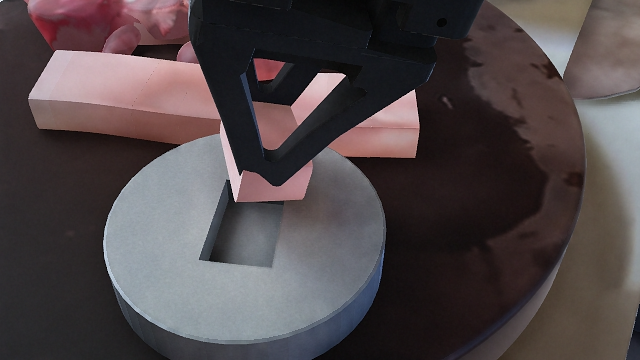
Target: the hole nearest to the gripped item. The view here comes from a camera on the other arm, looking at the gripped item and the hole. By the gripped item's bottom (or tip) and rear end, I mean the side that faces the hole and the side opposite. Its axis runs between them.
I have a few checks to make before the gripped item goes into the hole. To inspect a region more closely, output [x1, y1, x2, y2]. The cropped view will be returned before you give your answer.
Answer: [120, 20, 420, 320]
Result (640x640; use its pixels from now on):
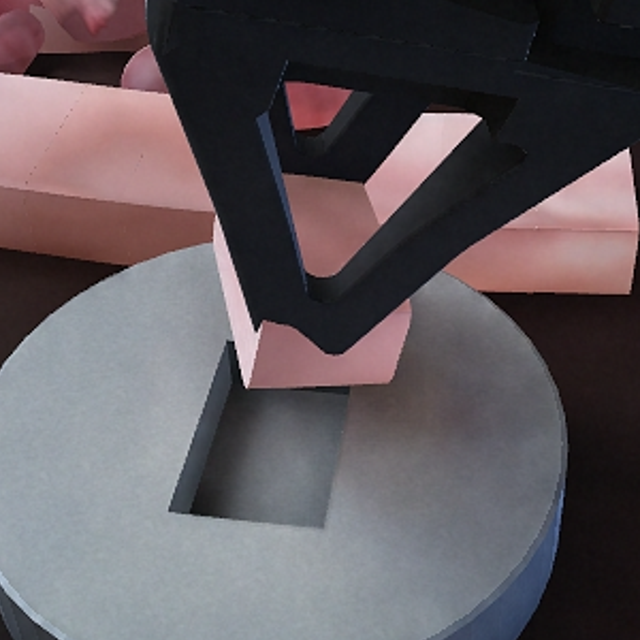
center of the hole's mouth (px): (269, 428)
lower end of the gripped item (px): (294, 312)
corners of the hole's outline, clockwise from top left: (221, 339), (361, 353), (323, 529), (167, 512)
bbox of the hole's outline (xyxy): [167, 339, 361, 529]
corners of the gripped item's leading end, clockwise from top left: (207, 240), (337, 239), (387, 388), (246, 393)
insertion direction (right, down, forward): [-0.01, 0.71, 0.71]
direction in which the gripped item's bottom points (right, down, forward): [-0.24, 0.70, 0.68]
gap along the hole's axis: 8 mm
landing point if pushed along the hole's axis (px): (297, 342)
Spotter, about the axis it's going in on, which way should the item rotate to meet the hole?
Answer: Clockwise
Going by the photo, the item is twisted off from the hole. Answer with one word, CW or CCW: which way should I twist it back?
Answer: CW
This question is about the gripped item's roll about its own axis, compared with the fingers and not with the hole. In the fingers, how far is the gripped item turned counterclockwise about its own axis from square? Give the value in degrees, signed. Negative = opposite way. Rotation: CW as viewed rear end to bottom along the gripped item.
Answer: 9
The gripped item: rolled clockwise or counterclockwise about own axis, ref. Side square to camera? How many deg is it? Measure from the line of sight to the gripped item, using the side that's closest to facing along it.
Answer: counterclockwise, 22°
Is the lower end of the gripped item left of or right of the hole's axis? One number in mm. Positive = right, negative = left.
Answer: 6
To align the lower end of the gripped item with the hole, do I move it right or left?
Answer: left
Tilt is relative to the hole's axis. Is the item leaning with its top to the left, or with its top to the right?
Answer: Top to the right
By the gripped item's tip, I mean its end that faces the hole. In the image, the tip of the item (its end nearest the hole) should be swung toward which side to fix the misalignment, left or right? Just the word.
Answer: right
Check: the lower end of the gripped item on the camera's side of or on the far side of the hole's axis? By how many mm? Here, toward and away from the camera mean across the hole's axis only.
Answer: far side, 20 mm
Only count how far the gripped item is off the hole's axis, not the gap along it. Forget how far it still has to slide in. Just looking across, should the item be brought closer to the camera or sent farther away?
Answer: closer
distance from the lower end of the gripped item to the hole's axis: 21 mm
